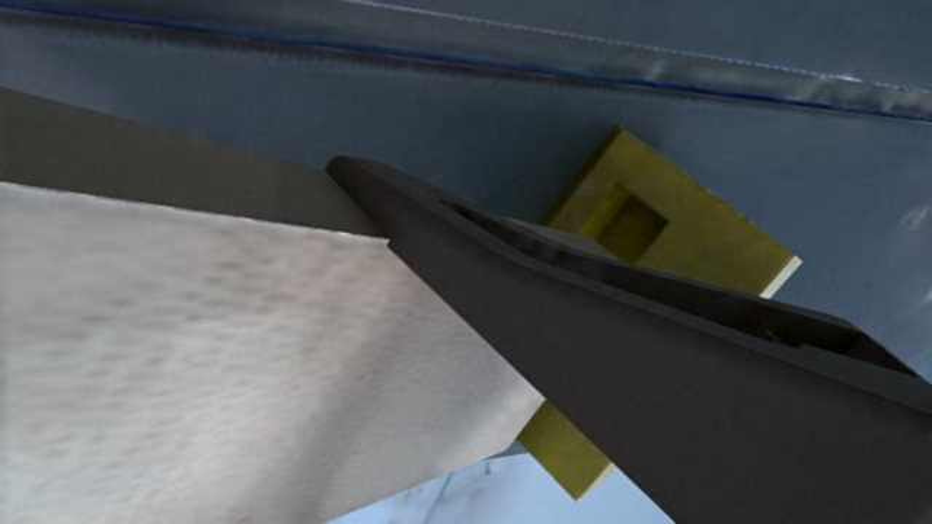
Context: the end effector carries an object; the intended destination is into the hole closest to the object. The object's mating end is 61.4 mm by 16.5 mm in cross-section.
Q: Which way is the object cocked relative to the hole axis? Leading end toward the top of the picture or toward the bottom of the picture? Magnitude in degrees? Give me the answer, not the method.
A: 0.3° down
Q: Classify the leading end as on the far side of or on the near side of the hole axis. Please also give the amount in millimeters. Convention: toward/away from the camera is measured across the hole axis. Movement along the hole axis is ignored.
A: 4.9 mm to the far side
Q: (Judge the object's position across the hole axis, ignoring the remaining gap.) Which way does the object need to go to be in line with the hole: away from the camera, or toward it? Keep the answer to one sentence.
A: It needs to go toward the camera.
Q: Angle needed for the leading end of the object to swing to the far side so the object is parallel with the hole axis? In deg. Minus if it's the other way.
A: +0.6
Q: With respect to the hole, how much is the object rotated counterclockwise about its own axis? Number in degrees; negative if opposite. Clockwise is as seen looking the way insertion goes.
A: +2.2
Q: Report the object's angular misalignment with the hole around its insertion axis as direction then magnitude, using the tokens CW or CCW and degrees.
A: CCW 2.2
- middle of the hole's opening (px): [571, 290]
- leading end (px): [548, 346]
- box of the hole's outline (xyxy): [484, 180, 669, 394]
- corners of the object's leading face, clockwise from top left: [591, 238], [640, 275], [507, 449], [467, 409]
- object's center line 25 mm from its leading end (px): [509, 351]
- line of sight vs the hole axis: 19.8°
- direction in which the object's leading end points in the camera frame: [0.48, 0.06, 0.87]
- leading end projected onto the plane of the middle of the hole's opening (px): [558, 344]
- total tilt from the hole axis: 0.7°
